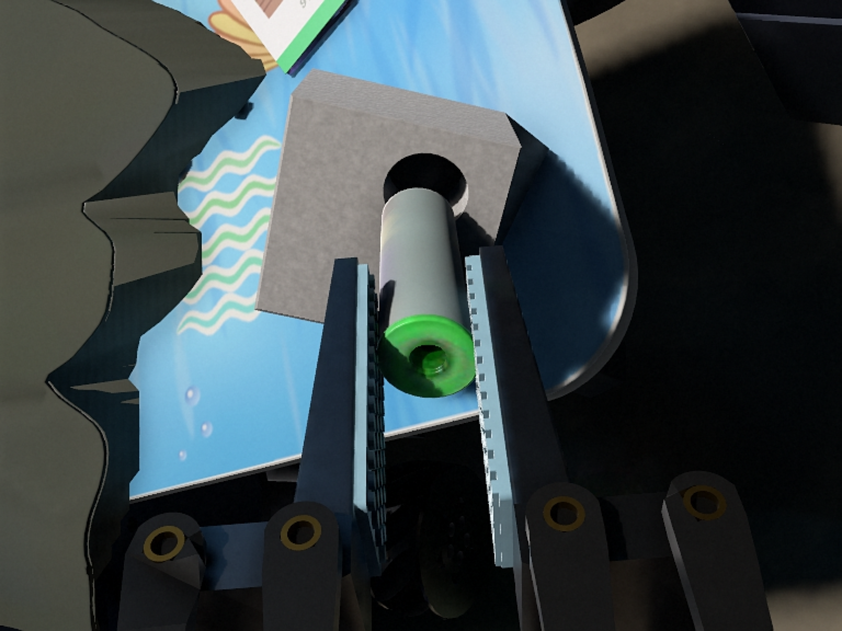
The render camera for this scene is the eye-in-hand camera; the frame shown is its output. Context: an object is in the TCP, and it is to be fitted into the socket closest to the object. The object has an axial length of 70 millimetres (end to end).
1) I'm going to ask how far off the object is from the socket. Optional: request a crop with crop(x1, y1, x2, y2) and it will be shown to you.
crop(300, 70, 590, 360)
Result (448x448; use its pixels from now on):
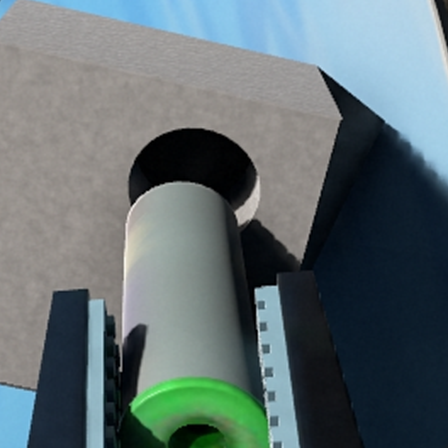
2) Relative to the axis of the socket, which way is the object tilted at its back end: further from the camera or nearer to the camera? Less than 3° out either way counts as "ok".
Further
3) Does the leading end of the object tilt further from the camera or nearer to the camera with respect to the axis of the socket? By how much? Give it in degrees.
Nearer, 8°
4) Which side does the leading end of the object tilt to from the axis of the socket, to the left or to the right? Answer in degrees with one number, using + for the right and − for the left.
-1
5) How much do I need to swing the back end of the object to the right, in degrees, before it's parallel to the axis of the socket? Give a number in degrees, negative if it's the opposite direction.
-1
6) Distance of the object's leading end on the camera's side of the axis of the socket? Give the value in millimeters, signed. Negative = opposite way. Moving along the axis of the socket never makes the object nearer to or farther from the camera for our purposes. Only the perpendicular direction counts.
-5.5
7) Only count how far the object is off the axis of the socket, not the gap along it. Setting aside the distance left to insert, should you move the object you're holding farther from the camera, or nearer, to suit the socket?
Nearer
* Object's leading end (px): (182, 226)
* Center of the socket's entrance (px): (194, 189)
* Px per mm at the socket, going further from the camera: 5.7
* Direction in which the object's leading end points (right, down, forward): [-0.02, -0.51, 0.86]
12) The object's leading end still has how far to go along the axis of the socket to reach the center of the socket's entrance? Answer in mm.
Can't tell exactly when looking along the axis: roughly 0 to 19 mm. A side view would settle it.
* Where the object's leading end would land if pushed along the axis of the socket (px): (182, 220)
